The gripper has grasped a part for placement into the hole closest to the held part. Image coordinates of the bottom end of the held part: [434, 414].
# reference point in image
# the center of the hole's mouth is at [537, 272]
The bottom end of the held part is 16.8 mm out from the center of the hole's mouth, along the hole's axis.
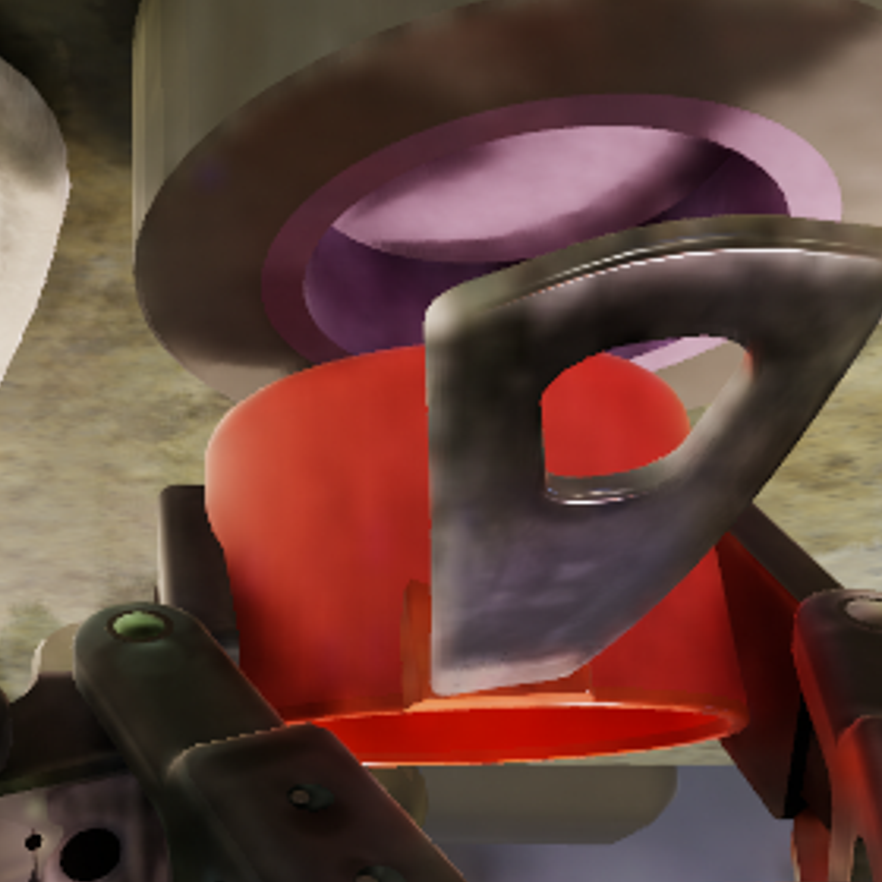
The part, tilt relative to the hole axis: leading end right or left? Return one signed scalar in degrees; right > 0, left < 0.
1
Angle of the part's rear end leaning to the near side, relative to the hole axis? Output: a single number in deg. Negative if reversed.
-8
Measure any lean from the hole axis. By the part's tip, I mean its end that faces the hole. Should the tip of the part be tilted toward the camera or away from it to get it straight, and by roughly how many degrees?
Away from the camera, 8°
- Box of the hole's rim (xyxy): [304, 126, 790, 381]
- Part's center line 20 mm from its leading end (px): [452, 592]
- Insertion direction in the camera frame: [0.01, -0.89, 0.46]
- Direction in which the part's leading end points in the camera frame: [-0.01, -0.94, 0.34]
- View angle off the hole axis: 59°
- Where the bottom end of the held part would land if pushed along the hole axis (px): [420, 286]
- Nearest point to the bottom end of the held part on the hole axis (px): [557, 403]
